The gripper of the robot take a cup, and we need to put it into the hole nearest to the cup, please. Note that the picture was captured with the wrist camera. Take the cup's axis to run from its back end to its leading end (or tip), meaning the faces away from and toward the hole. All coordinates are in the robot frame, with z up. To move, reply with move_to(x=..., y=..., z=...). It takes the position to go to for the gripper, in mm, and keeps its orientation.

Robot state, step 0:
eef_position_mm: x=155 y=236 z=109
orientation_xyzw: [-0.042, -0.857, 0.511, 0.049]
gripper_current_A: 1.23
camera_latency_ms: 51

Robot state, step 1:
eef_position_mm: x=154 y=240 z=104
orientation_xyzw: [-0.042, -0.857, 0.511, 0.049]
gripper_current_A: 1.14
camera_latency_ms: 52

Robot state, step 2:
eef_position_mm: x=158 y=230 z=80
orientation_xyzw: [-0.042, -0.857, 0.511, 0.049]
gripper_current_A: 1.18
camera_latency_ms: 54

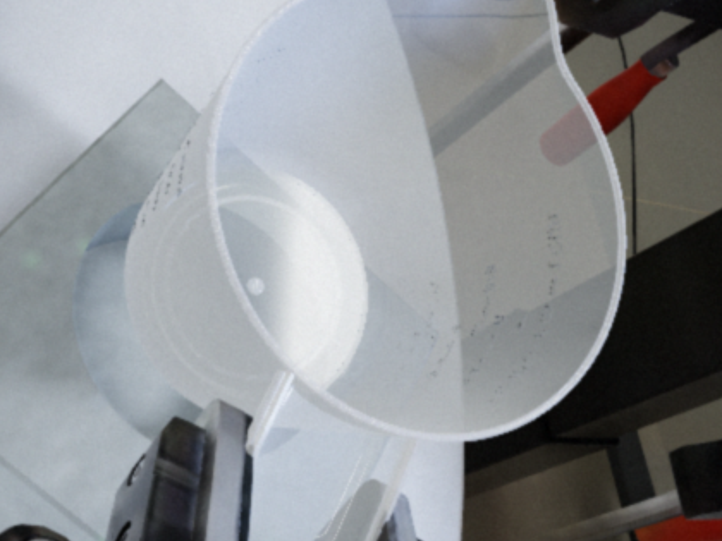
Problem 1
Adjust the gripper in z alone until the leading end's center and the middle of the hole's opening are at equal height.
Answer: move_to(x=158, y=230, z=57)
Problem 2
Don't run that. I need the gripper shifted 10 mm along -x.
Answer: move_to(x=148, y=230, z=80)
